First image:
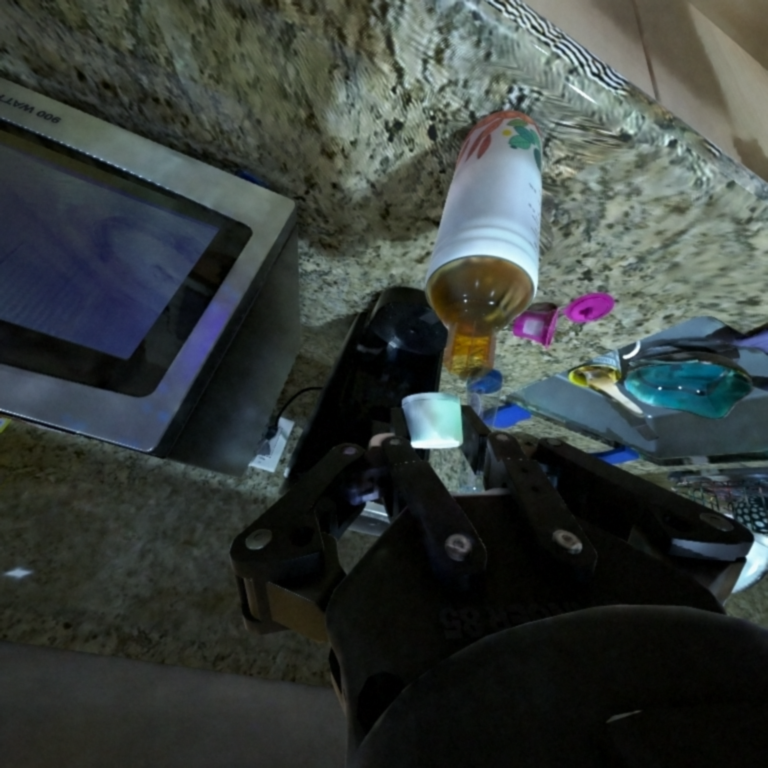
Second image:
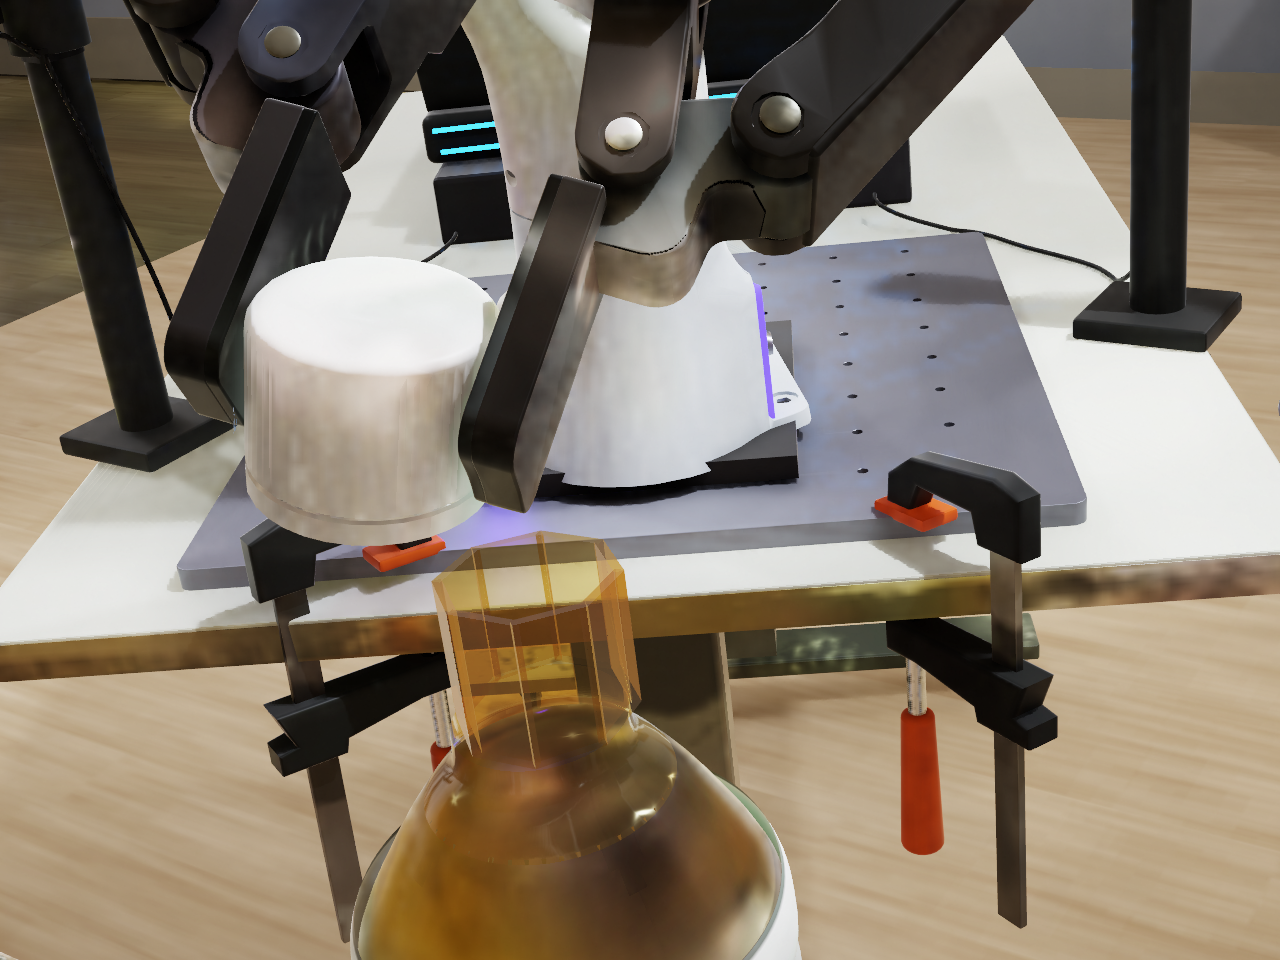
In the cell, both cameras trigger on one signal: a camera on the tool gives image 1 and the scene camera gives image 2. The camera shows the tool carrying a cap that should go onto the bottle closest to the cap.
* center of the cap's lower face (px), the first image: [430, 400]
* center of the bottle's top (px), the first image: [467, 366]
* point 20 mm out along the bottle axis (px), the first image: [462, 399]
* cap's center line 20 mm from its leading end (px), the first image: [431, 436]
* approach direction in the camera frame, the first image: [0.25, -0.88, 0.40]
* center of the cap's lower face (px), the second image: [370, 475]
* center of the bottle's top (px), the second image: [526, 575]
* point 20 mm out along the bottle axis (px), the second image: [505, 443]
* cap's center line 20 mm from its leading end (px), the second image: [371, 341]
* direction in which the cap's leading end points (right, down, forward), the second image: [-0.09, 0.83, 0.56]
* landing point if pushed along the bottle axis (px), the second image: [397, 611]
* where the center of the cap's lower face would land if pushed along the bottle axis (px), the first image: [436, 368]
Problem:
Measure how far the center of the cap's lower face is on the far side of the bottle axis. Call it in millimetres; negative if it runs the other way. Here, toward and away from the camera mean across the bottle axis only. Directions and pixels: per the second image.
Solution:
-3.6
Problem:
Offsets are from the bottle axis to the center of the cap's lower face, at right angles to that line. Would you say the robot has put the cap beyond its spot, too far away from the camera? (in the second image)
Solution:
No
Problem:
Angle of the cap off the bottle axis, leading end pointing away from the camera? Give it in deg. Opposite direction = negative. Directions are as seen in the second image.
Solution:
11
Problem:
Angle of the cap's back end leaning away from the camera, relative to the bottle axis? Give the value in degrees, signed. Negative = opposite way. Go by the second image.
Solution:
-11
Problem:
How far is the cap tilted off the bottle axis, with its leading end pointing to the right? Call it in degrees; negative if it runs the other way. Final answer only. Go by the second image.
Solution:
-10
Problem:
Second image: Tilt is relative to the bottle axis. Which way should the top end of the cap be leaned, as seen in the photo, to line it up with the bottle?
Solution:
Left
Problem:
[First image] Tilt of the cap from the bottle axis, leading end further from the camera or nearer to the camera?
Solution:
nearer
